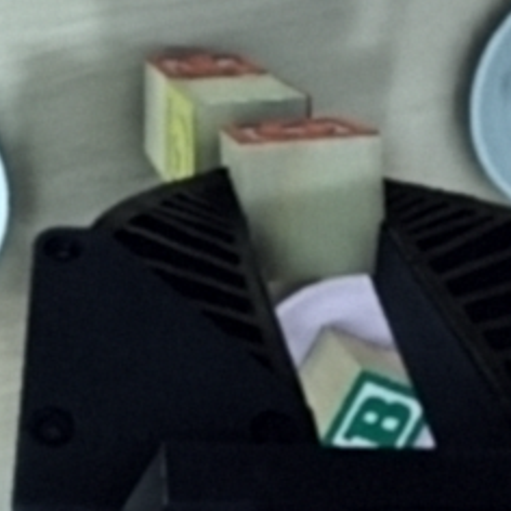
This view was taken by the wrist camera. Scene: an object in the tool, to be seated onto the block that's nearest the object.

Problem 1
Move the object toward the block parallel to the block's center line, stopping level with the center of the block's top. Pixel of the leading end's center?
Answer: (273,174)
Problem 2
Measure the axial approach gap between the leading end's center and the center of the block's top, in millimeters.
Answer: 7.3 mm
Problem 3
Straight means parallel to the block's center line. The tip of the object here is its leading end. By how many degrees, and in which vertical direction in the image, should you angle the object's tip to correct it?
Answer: 7° up
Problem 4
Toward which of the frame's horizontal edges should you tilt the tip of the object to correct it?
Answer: Toward the top edge
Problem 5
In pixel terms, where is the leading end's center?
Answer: (283,183)
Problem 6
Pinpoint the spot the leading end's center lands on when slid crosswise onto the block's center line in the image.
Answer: (261,165)
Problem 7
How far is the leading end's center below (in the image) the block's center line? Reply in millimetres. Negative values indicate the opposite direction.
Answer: 4.5
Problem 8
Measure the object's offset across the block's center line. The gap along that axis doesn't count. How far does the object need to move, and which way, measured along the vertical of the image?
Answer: 4.5 mm toward the top
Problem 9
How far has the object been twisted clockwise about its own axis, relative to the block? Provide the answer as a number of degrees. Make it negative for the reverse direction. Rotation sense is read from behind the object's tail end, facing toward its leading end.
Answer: -2
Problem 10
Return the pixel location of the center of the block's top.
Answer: (252,157)
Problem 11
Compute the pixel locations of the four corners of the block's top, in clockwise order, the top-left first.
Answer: (192,104), (311,96), (308,207), (193,217)
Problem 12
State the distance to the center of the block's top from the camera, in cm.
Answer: 22.0 cm
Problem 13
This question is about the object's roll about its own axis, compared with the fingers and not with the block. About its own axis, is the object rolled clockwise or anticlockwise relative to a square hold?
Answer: Anticlockwise
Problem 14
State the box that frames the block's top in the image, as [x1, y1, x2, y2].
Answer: [192, 96, 311, 217]
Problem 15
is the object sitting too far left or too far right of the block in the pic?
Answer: too far right
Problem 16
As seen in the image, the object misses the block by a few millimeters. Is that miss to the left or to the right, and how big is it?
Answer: To the right, 5.7 mm
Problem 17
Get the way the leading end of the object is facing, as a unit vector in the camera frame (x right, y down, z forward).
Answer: [0.01, -0.11, 0.99]
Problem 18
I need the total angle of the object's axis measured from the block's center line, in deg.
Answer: 10°
